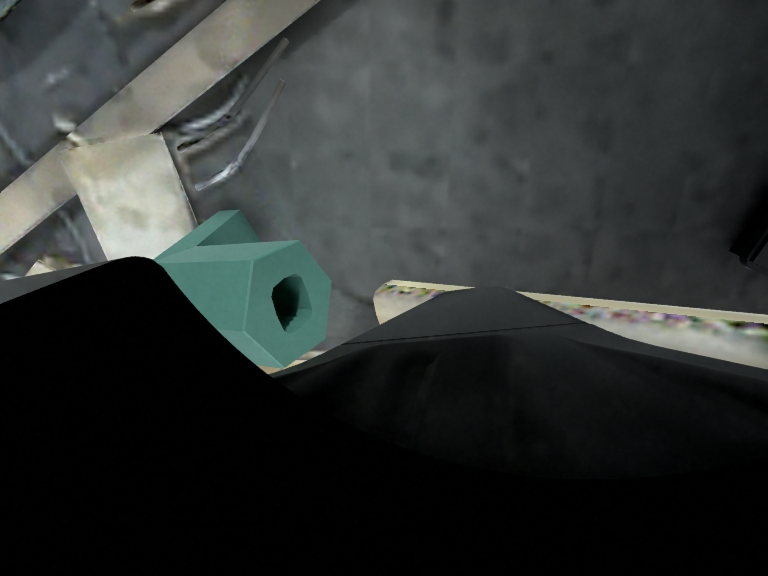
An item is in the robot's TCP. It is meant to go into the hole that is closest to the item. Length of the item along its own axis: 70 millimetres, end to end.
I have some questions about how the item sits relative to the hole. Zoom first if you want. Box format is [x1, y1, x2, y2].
[240, 190, 440, 390]
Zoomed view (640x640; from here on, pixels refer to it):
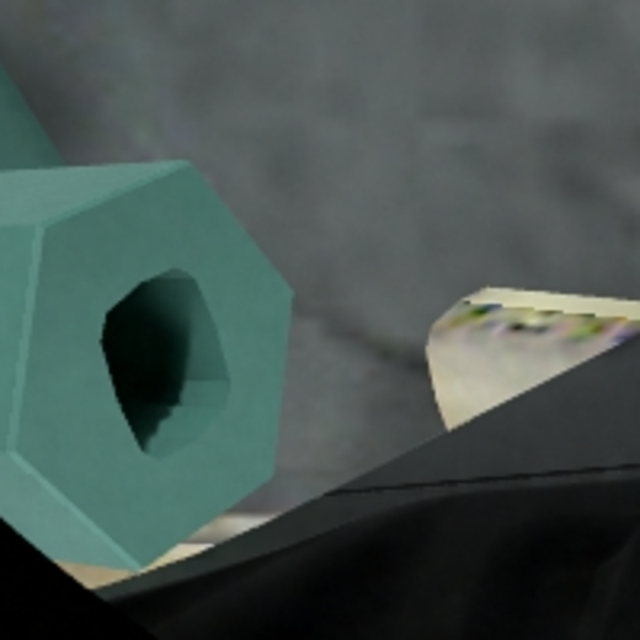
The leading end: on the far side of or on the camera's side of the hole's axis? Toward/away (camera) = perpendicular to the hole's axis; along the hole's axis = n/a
Far side
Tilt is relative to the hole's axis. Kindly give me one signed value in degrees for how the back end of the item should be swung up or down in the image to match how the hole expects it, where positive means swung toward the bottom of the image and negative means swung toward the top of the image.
-4.5°
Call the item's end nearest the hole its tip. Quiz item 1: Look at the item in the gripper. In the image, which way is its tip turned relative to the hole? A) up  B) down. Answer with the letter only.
A
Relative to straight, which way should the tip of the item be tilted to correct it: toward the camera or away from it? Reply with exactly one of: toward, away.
toward
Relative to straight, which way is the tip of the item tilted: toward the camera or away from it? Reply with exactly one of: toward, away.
away
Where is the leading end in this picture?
[463, 367]
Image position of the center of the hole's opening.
[168, 363]
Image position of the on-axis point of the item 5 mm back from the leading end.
[517, 375]
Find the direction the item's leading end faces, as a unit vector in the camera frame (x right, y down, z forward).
[-0.73, -0.08, 0.68]
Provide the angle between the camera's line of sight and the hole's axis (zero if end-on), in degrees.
45.1°
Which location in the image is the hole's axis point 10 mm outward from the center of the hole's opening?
[270, 367]
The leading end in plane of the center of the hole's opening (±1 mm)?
No
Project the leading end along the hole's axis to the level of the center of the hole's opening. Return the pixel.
[239, 359]
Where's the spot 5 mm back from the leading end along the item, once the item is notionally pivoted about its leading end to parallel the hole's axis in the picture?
[523, 370]
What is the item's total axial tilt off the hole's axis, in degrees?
9.6°
